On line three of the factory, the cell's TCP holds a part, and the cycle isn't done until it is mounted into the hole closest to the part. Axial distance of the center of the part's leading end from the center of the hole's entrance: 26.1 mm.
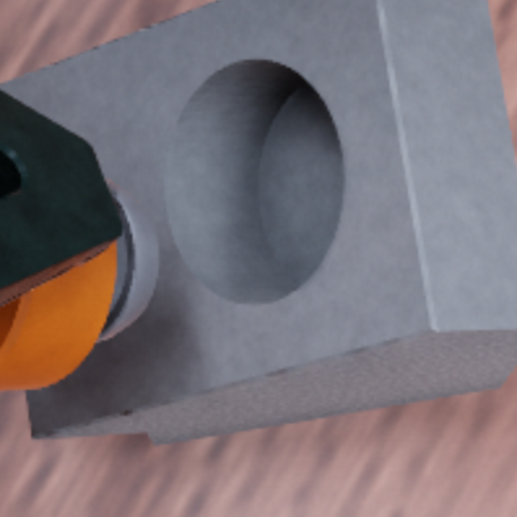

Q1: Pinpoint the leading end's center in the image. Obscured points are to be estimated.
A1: [110, 259]

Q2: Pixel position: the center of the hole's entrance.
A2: [252, 182]

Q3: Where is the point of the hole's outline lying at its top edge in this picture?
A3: [254, 58]

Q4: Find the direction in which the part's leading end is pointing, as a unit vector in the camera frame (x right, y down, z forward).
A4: [0.59, 0.02, 0.81]

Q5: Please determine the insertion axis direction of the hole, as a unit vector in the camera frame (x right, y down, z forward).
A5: [0.58, 0.01, 0.82]

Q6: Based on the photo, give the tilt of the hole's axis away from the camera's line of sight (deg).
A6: 44 degrees

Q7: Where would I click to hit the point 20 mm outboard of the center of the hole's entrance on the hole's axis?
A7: [143, 178]

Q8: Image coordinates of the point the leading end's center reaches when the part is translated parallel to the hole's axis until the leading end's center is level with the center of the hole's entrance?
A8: [255, 259]
